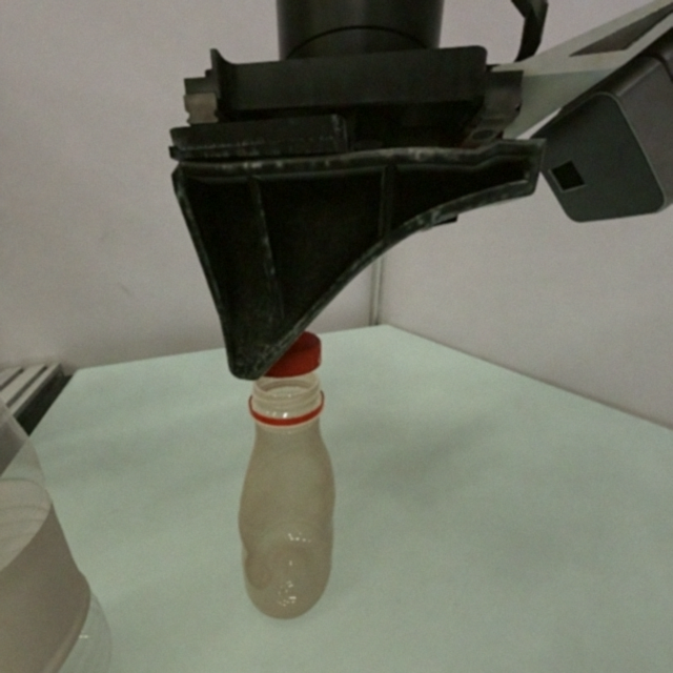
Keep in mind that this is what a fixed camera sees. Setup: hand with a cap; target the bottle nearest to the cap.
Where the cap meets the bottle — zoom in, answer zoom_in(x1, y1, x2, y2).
zoom_in(210, 300, 350, 440)
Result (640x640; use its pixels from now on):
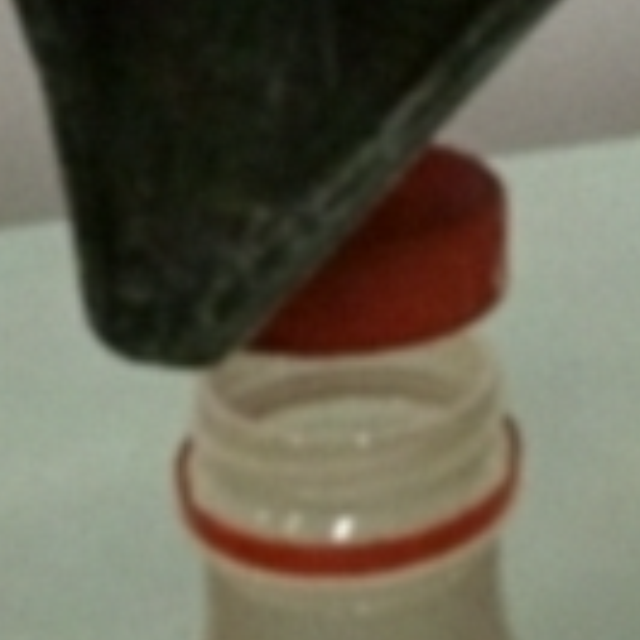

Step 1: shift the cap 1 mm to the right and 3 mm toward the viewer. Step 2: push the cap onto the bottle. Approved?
Yes. It's already straight, so go ahead.
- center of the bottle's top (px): (350, 363)
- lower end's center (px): (334, 278)
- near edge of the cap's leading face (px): (336, 359)
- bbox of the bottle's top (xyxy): [197, 301, 499, 441]
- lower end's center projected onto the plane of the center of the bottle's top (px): (337, 353)
